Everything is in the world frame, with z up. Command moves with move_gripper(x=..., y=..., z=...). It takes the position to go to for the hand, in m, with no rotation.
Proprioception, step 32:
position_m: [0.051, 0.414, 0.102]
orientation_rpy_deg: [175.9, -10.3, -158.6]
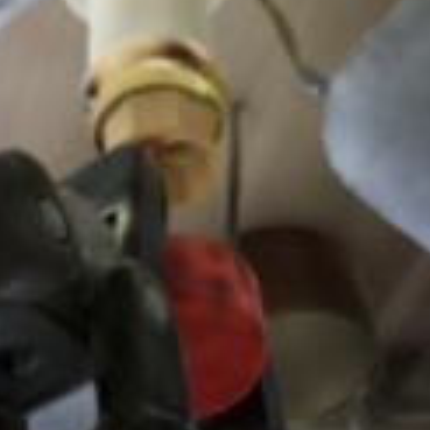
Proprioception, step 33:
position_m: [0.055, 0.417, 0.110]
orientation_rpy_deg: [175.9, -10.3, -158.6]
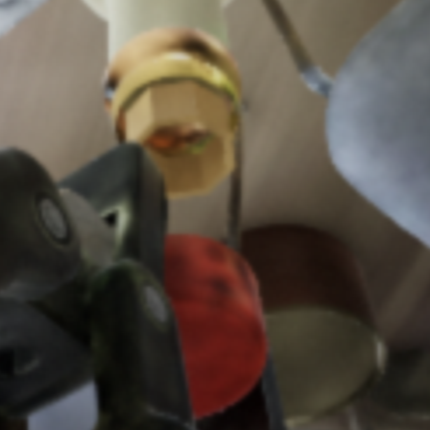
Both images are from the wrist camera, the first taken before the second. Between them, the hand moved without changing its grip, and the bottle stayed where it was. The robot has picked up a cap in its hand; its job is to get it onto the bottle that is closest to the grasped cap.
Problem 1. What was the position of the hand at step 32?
[0.051, 0.414, 0.102]
